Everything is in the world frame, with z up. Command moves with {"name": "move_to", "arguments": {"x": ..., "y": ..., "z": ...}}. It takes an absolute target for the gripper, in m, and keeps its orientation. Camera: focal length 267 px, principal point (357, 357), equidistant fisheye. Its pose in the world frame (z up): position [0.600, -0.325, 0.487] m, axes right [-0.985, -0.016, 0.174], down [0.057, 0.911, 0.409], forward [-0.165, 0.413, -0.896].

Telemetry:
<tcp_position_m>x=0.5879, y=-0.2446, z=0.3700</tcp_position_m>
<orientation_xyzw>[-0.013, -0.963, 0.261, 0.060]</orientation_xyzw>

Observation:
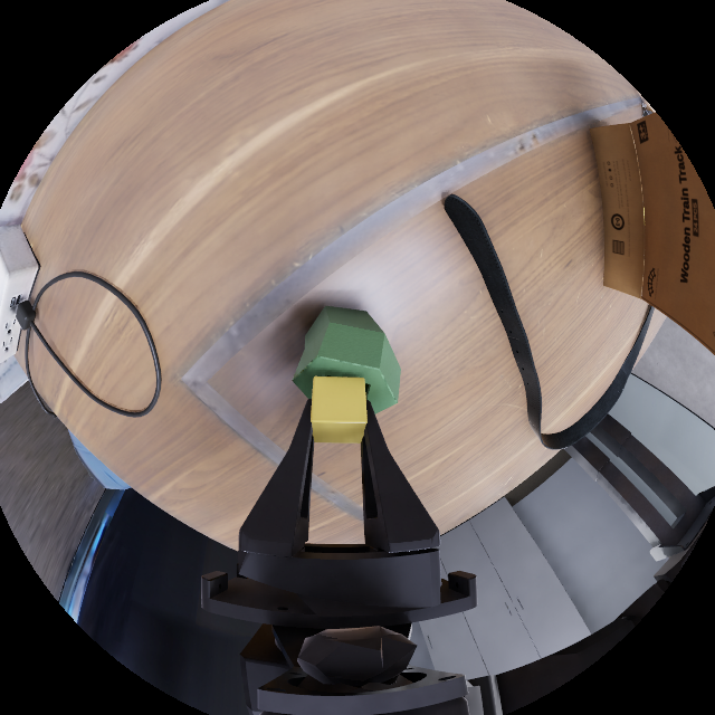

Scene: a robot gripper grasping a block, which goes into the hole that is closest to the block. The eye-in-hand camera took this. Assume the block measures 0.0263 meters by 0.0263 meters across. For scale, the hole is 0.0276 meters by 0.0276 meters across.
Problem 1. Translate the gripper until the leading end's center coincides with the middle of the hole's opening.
{"name": "move_to", "arguments": {"x": 0.5841, "y": -0.2390, "z": 0.3643}}
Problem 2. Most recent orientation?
[-0.013, -0.963, 0.261, 0.060]
